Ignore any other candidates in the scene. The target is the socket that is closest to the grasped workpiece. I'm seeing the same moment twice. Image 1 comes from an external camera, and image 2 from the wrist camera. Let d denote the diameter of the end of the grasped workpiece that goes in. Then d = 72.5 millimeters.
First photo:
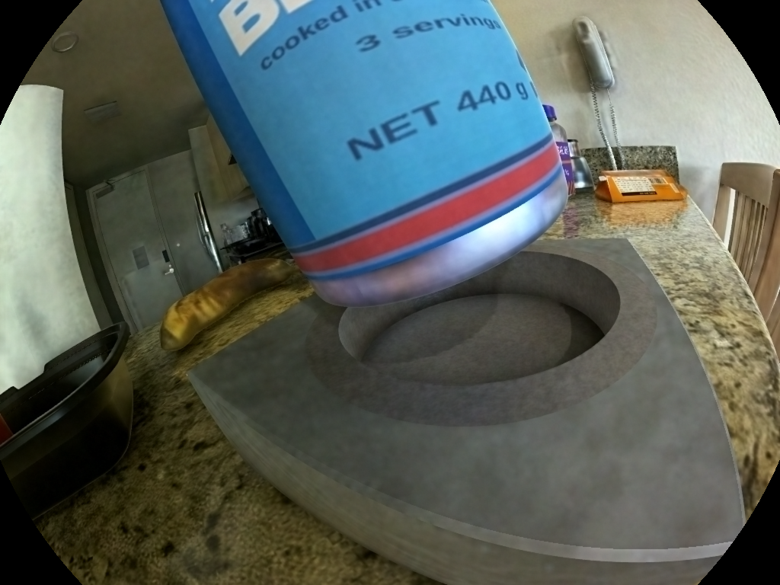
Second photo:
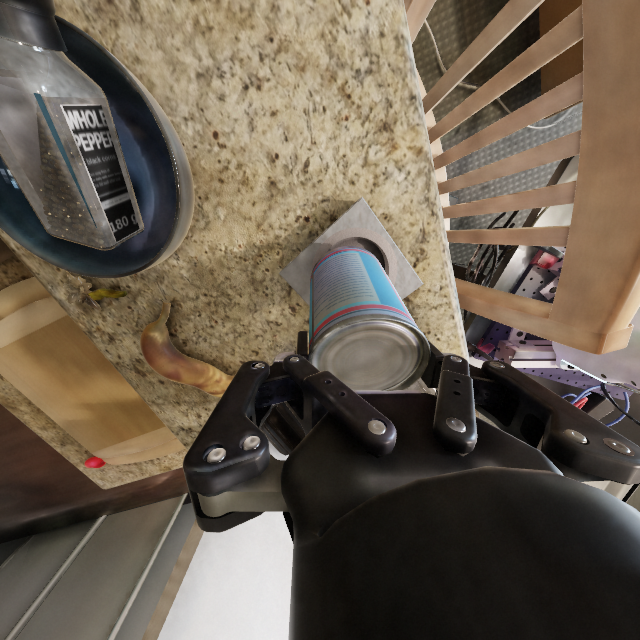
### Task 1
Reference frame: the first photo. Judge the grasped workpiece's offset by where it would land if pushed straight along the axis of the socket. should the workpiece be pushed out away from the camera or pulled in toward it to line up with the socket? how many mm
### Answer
pulled in toward the camera, 7.1 mm

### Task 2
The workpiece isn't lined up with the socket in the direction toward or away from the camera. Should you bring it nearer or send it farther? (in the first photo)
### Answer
Nearer

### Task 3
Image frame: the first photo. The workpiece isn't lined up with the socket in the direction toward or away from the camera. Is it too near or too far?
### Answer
Too far

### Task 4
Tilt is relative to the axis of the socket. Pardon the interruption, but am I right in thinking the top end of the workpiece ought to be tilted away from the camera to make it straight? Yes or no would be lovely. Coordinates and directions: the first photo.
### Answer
Yes

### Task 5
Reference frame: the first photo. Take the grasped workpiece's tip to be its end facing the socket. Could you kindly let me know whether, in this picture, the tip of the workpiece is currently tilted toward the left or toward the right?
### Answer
The tip is tilted toward the right.

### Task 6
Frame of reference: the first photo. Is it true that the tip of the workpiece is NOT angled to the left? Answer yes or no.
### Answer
yes

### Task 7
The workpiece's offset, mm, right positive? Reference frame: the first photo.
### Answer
-7.9 mm
